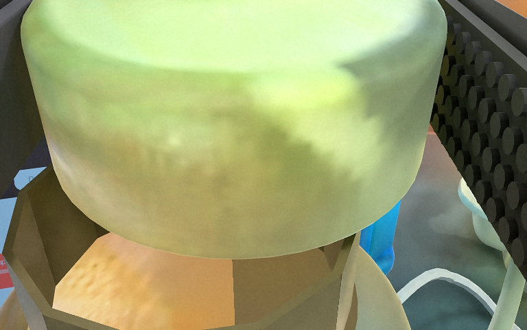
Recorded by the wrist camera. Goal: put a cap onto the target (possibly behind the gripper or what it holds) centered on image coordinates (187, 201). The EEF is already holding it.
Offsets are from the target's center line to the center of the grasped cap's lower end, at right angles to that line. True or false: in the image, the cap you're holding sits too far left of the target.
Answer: False

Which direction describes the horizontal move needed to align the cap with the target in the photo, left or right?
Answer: Left

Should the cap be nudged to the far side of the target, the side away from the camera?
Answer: No
